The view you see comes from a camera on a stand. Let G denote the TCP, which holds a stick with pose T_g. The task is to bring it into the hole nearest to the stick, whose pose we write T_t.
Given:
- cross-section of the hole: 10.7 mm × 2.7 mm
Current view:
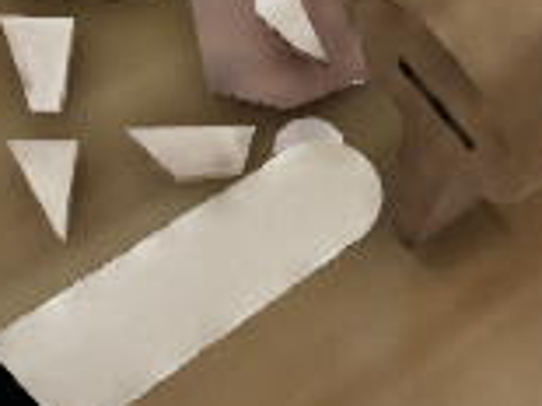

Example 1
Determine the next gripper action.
Twist the stick 10° counterclockwise, as seen from its tail end. Move the stick 1 mm toward the top of the picture and 4 mm to the near side. Then slide it straight in.

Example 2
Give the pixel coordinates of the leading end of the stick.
[369, 164]

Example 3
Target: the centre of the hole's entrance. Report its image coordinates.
[436, 104]

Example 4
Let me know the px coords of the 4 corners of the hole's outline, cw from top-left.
[399, 54], [475, 144], [471, 153], [397, 66]

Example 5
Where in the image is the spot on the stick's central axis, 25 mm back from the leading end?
[101, 343]

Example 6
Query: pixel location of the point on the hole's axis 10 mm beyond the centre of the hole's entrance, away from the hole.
[342, 164]

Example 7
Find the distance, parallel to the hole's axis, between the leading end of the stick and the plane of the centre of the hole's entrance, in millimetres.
7 mm

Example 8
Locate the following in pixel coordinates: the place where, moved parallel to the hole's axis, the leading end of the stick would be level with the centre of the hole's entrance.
[434, 122]

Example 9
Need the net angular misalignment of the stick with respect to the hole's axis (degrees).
1°
